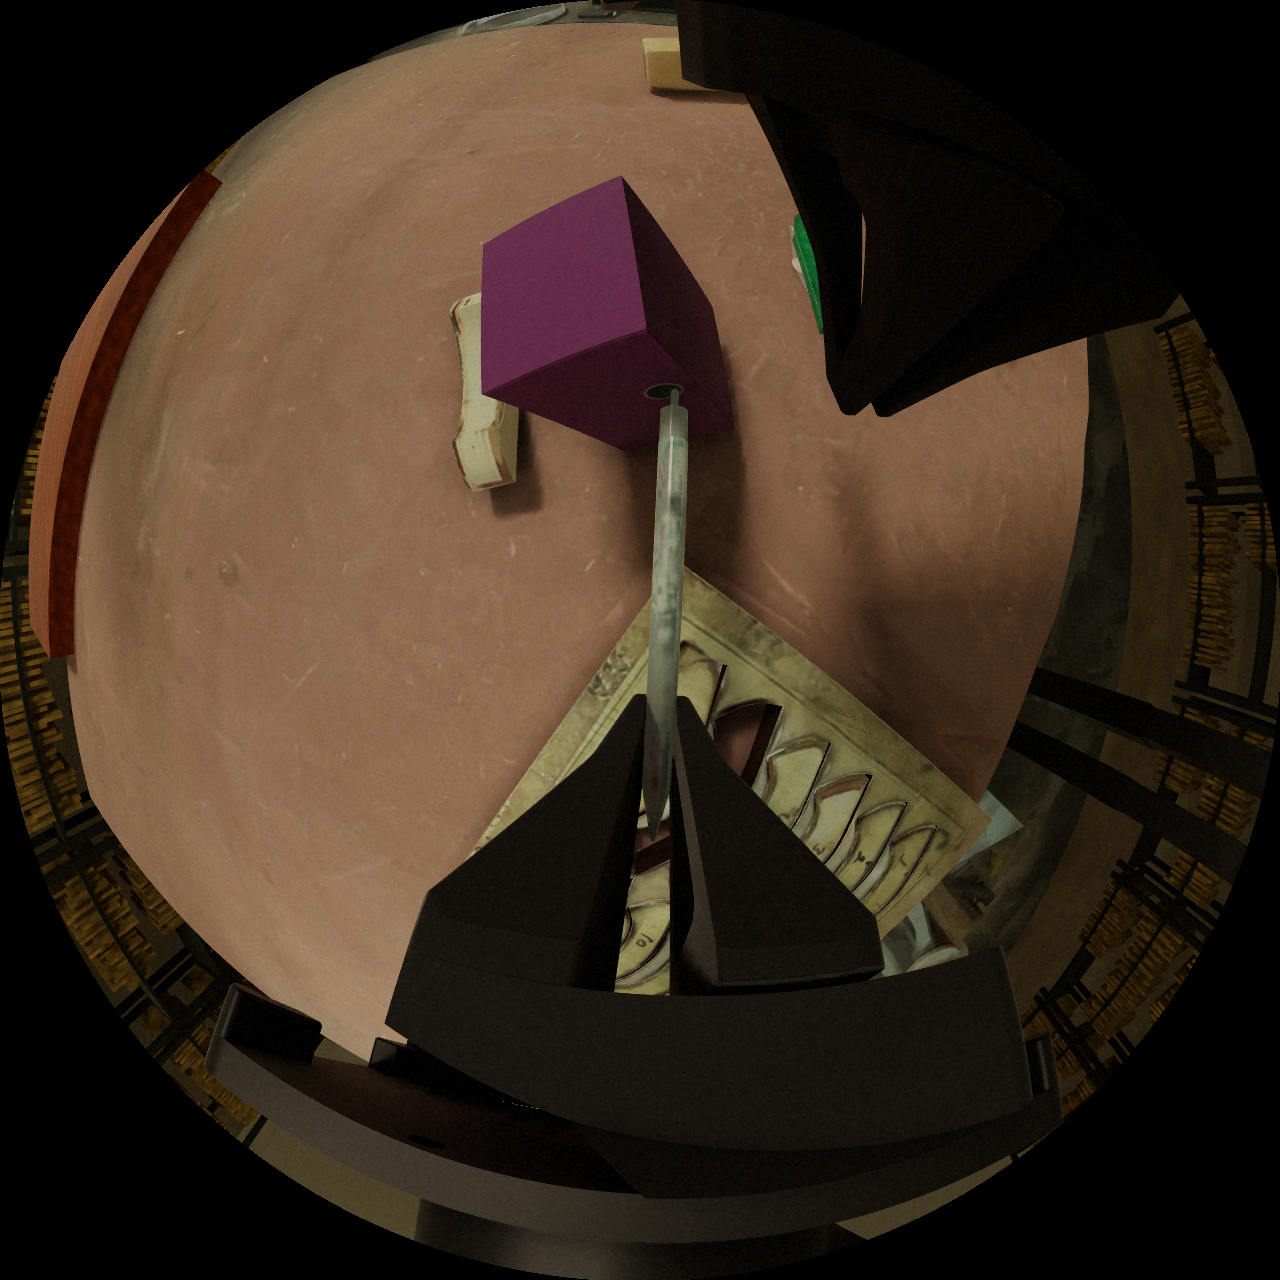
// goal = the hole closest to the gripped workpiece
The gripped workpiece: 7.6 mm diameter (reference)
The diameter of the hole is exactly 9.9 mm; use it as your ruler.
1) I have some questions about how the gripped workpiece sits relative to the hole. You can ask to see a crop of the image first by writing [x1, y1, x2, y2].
[580, 340, 750, 510]
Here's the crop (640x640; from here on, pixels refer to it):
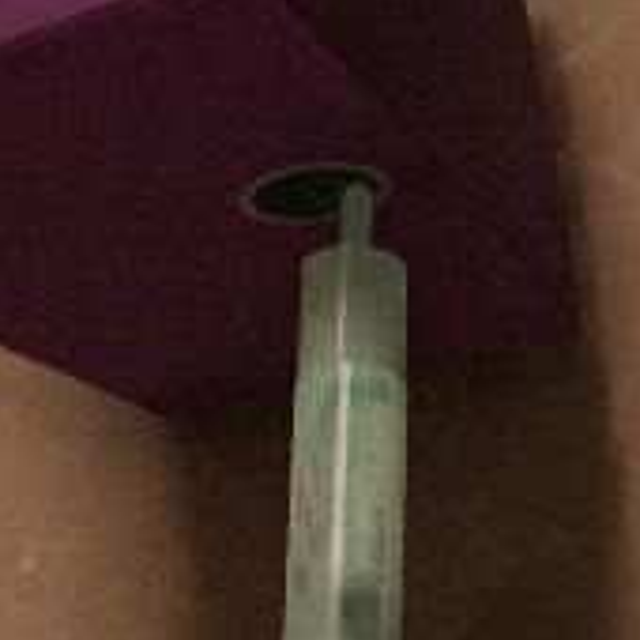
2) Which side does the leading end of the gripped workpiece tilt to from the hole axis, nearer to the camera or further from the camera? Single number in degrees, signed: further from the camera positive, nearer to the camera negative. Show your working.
If it were straight, the gripped workpiece would be seen about 66° from end-on
It's seen about 58° from end-on
Its tail end leans 66 - 58 = 8° nearer to the camera, so its leading end points further from the camera
So: 8
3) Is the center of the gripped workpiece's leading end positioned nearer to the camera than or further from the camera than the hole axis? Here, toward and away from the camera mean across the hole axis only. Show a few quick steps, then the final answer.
Leading end at (357, 185), hole at (316, 194)
Gap along the axis ≈ 3.2 mm
Pushed straight in, it lands at (351, 147)
Its miss has a component of 41.8 px nearer to the camera
Scale that way ≈ 5.31 px/mm
Offset = 41.8 / 5.31 = 7.9 mm
So: nearer
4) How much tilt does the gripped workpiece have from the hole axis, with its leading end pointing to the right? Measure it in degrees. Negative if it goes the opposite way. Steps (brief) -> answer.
Leading end at (357, 185)
30 mm back along its center line: (344, 568)
If it were straight, that would be at (411, 581)
The difference has a component of 64.5 px to the left
At about 14.85 px/mm, that's 64.5 / 14.85 = 4.3 mm
Its tail end leans asin(4.3 / 30) = 8° that way, so its leading end points to the right
So: 8
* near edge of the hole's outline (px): (311, 168)
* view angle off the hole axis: 66°
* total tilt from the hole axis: 12°
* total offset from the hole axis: 8.5 mm
